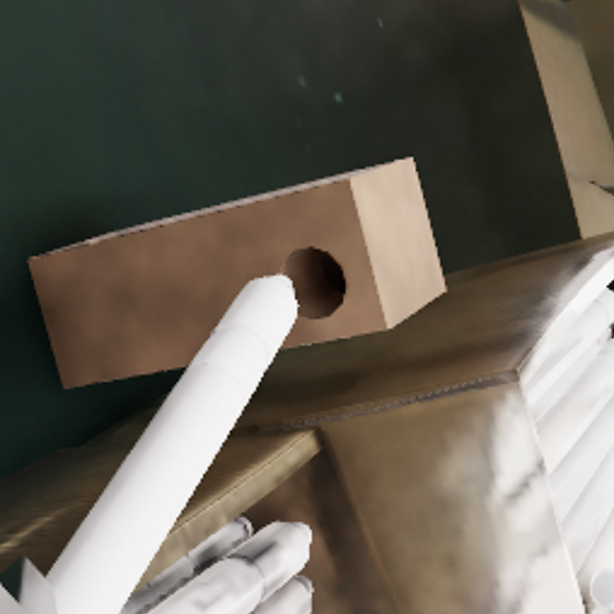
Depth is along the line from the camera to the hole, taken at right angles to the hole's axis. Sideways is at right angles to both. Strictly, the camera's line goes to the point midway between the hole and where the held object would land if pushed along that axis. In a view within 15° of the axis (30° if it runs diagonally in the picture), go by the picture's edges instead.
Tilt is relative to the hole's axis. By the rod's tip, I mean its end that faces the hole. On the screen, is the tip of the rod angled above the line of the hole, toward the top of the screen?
Yes

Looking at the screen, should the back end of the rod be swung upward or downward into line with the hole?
upward

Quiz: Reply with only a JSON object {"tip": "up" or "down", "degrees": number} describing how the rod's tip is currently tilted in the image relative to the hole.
{"tip": "up", "degrees": 15.1}

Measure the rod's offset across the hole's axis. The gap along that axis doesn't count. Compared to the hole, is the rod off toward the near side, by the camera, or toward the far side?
Toward the near side, 5.4 mm.

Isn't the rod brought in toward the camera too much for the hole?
Yes

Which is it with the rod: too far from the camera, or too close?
Too close to the camera, 5.4 mm.

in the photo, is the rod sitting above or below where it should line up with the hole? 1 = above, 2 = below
1

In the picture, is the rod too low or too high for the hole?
It's too high in the picture.

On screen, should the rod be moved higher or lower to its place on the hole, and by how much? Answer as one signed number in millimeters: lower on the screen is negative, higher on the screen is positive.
-2.3 mm
